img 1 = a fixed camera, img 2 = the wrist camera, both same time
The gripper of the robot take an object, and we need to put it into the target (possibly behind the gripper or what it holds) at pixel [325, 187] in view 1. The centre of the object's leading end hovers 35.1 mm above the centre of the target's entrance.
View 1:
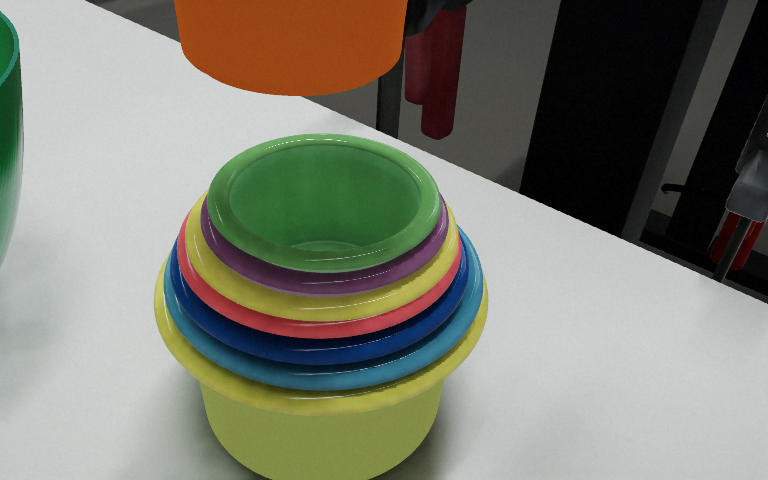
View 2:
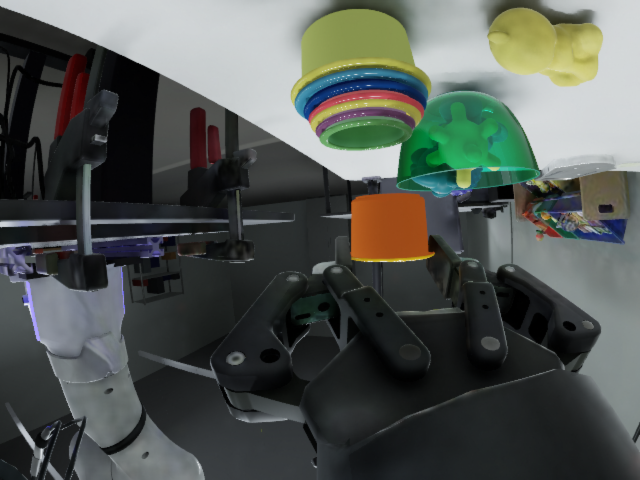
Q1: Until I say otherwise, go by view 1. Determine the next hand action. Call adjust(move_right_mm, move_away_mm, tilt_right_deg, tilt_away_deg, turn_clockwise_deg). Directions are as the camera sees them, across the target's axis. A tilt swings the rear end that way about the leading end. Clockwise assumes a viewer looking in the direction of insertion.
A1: adjust(6.7, 6.4, 0, -2, 0)
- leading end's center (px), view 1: (293, 57)
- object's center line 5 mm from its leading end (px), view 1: (293, 31)
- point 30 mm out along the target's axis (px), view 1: (326, 68)
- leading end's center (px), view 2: (387, 196)
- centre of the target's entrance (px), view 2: (366, 139)
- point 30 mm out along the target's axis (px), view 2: (370, 188)
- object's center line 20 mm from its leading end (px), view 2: (389, 231)
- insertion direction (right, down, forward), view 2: [-0.07, -1.00, -0.03]
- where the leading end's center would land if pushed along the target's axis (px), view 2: (382, 137)
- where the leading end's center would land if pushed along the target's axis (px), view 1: (296, 203)
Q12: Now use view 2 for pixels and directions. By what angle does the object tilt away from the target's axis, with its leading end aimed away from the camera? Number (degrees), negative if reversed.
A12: -1
